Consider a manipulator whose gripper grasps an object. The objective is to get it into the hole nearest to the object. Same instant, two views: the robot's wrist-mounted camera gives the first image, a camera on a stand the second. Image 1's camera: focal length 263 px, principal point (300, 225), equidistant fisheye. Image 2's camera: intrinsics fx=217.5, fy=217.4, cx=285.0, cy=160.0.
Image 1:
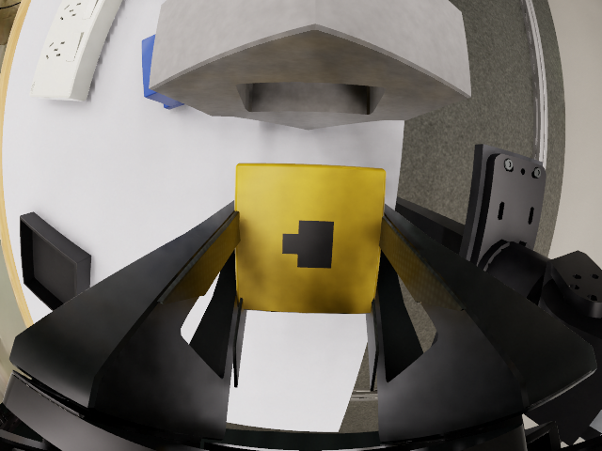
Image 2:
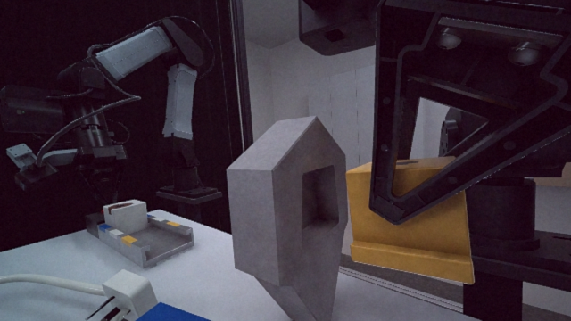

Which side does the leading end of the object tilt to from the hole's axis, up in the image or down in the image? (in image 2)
Down
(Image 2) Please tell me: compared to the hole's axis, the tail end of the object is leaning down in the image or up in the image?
Up
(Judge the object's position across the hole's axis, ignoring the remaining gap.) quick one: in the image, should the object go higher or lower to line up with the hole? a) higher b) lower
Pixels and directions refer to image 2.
b
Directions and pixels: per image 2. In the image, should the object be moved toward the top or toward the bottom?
Bottom
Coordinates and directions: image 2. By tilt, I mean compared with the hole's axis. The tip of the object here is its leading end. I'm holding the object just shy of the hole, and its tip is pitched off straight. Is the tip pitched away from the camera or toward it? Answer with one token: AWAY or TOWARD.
AWAY
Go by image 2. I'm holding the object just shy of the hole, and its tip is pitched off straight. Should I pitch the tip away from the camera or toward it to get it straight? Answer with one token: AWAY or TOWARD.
TOWARD
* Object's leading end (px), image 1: (310, 168)
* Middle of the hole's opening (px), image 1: (310, 100)
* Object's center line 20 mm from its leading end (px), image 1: (308, 222)
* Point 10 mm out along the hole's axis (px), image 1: (309, 125)
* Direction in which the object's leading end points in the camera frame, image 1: [0.03, -0.99, -0.16]
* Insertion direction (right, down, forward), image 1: [0.02, -0.97, -0.24]
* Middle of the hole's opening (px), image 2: (321, 202)
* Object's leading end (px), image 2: (362, 203)
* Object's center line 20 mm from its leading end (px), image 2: (400, 204)
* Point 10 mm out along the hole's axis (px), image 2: (336, 204)
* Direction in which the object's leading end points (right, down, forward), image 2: [-0.80, 0.08, 0.59]
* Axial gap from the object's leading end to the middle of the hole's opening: 25.7 mm
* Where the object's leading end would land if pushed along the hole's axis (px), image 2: (322, 199)
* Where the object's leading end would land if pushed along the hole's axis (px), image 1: (311, 98)
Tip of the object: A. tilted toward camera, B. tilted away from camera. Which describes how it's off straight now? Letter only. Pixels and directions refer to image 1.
B
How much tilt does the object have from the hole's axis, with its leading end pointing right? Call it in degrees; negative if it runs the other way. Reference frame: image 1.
+1
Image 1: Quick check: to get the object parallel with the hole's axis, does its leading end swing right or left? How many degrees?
1° left
